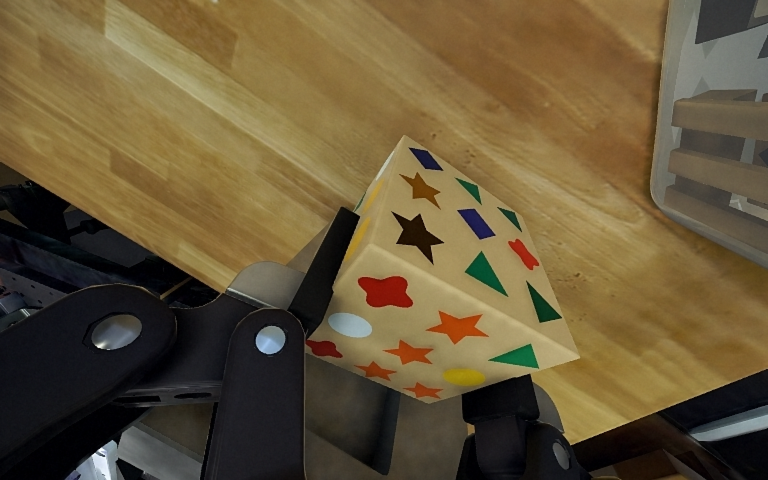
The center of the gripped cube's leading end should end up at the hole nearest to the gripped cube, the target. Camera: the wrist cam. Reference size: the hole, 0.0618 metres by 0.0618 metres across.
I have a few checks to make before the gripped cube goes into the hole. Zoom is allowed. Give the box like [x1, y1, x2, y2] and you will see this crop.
[210, 70, 620, 480]
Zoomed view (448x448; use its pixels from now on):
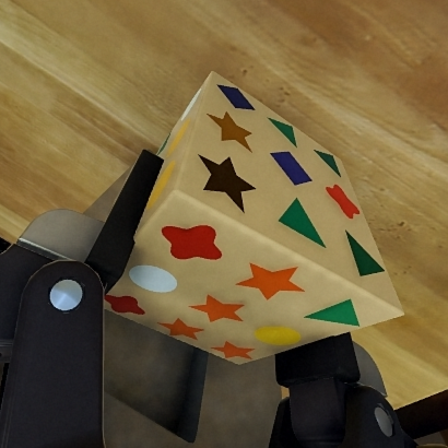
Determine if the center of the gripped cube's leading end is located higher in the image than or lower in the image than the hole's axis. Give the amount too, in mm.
Higher, 2.7 mm
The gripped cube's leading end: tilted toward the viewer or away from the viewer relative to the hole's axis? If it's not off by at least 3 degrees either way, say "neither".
Away
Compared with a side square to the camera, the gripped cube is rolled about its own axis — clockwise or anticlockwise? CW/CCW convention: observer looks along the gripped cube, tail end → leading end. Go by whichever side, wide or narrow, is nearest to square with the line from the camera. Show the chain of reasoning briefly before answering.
Across its leading end, its midline runs from [117, 228] to [241, 288]
Square to the camera, that would run from [139, 205] to [231, 320]
So it's rolled about 31° anticlockwise
So: Anticlockwise
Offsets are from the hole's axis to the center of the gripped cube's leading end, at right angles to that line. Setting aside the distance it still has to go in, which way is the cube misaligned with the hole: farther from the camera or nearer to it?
Farther
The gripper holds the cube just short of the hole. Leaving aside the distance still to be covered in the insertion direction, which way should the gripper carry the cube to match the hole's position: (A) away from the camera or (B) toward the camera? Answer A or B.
B
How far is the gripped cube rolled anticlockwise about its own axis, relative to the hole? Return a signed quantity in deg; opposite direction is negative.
9
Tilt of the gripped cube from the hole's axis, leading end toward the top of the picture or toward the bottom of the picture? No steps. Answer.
Up
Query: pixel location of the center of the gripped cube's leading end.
[183, 260]
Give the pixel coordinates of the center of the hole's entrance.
[145, 306]
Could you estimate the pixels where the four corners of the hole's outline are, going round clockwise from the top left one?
[113, 217], [217, 289], [195, 447], [15, 338]
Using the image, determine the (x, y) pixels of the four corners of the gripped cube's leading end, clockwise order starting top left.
[140, 179], [243, 235], [238, 366], [82, 302]
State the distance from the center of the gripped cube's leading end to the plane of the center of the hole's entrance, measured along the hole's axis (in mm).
19.0 mm
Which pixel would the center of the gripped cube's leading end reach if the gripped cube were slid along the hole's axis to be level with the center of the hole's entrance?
[157, 285]
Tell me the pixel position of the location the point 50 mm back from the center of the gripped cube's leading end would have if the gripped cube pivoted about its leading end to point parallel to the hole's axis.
[274, 170]
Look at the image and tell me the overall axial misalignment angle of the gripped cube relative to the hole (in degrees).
12 degrees
